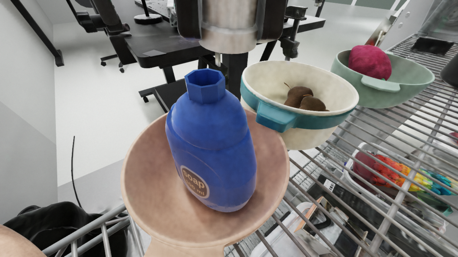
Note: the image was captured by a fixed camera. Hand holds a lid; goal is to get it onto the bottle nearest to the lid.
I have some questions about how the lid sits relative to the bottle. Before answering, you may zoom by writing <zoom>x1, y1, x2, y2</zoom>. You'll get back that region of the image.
<zoom>160, 10, 280, 130</zoom>
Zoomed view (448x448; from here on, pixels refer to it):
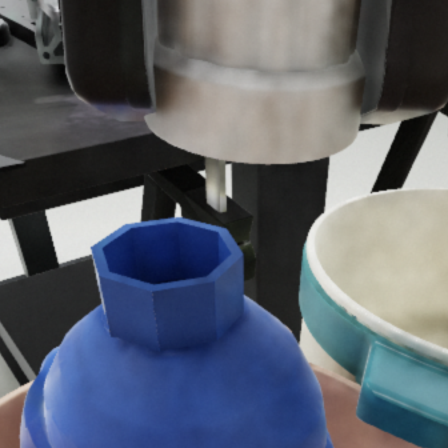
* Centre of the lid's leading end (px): [251, 122]
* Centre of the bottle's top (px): [166, 249]
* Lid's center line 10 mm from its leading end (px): [258, 16]
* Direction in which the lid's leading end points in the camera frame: [-0.07, 0.68, 0.73]
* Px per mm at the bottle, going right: 7.8
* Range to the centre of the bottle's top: 7.9 cm
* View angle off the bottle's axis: 63 deg
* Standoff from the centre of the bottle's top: 14.0 mm
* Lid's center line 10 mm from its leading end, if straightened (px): [252, 15]
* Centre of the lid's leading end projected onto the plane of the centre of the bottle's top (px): [251, 238]
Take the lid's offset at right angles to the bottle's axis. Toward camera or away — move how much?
2.4 mm toward the camera.
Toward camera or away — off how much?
2.4 mm away from the camera.
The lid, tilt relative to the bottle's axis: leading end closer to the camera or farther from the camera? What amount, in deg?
Farther, 1 deg
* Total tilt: 4 deg
